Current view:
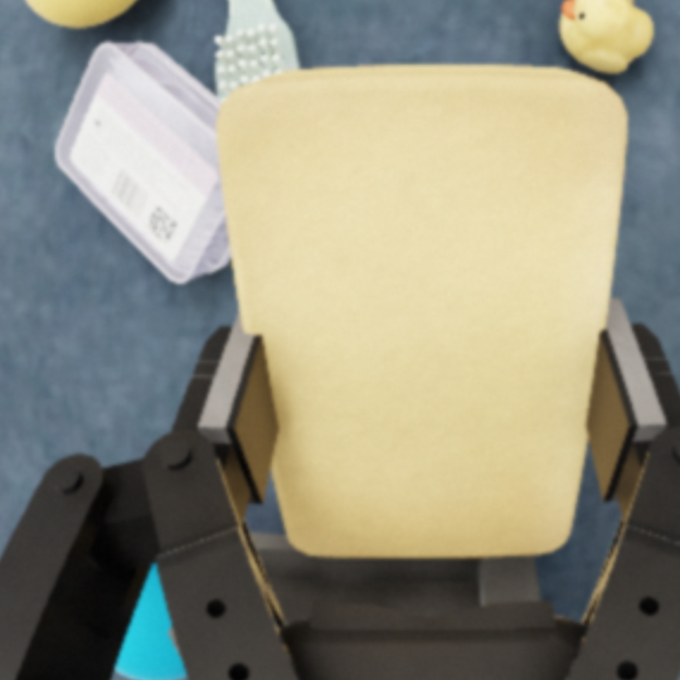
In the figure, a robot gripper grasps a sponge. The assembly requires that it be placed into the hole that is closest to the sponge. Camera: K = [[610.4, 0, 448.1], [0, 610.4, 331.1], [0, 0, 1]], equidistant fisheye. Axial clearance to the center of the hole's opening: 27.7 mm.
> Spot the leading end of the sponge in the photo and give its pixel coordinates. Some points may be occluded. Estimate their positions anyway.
(428, 521)
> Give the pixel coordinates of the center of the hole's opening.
(361, 588)
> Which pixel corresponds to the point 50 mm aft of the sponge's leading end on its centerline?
(425, 360)
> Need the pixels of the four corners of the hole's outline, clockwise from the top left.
(256, 548), (480, 553), (486, 628), (234, 619)
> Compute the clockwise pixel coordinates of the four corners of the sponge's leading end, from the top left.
(317, 485), (540, 483), (555, 556), (302, 558)
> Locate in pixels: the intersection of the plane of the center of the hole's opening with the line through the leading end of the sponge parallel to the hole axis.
(430, 588)
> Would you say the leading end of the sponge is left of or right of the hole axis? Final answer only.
right
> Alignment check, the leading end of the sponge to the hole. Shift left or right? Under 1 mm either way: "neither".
left
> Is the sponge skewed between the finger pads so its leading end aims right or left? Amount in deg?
0°
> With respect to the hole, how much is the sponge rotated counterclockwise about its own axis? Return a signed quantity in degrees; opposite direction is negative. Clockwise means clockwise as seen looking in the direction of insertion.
1
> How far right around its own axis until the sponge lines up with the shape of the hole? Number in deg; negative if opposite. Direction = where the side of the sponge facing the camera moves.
-1
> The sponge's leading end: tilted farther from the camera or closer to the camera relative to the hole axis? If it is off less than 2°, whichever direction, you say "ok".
farther
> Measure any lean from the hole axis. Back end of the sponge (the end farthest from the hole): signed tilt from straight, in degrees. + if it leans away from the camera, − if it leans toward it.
-3°
